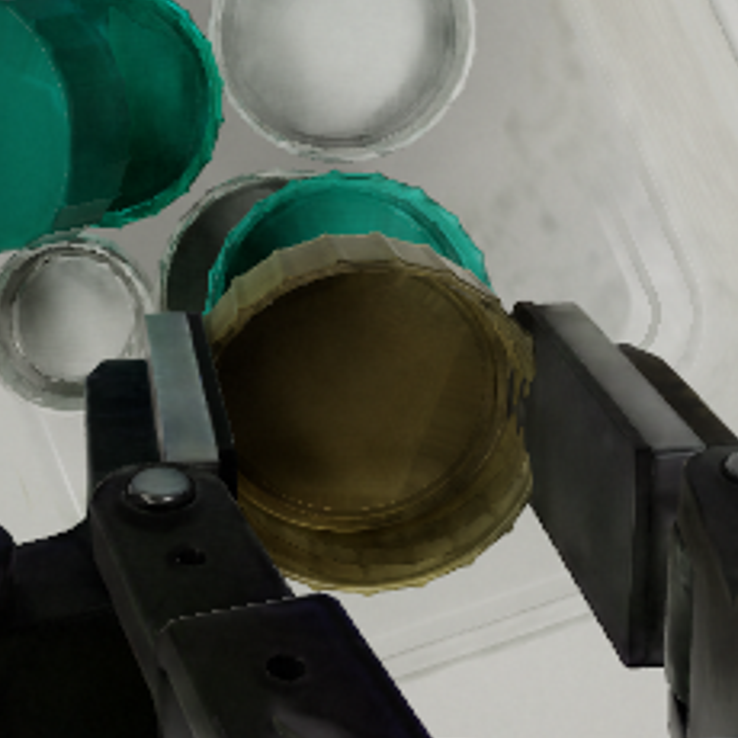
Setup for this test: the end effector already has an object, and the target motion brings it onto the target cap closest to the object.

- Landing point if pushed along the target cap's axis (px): (332, 340)
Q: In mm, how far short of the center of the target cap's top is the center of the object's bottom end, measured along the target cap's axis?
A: Can't tell exactly from nearly end-on: roughly 30 to 51 mm. A look from the side would help.
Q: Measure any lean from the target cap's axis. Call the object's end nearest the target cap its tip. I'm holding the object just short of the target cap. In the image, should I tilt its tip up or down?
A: Down
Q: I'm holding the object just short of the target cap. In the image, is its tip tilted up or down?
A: Up
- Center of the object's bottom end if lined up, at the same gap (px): (370, 359)
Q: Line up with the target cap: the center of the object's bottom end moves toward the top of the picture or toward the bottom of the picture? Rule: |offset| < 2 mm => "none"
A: Up
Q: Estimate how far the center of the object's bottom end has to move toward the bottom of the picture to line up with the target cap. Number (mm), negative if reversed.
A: -3.3
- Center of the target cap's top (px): (350, 317)
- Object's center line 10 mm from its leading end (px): (366, 427)
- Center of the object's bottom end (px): (349, 386)
